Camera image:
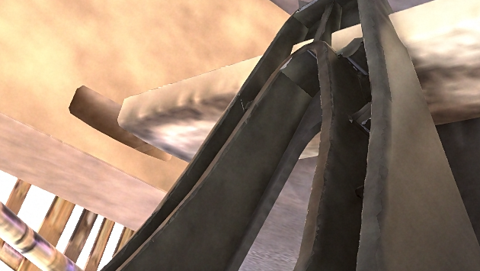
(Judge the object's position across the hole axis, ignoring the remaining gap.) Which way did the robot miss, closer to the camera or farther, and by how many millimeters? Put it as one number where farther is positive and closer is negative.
-6.6 mm
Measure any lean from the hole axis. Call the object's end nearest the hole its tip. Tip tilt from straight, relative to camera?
2° toward the camera.
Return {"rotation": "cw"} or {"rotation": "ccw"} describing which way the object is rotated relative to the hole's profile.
{"rotation": "ccw"}
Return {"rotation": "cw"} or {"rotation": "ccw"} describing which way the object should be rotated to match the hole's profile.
{"rotation": "cw"}
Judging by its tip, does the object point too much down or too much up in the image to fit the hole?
up
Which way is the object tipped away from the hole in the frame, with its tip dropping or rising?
rising
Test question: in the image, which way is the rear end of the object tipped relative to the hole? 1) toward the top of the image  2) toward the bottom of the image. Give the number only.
2
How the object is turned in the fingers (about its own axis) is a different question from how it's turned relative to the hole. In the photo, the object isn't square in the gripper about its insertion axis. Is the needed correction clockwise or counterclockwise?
Clockwise
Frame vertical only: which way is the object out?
Toward the bottom
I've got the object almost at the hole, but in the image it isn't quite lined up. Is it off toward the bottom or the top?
bottom
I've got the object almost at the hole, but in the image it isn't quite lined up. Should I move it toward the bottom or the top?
top
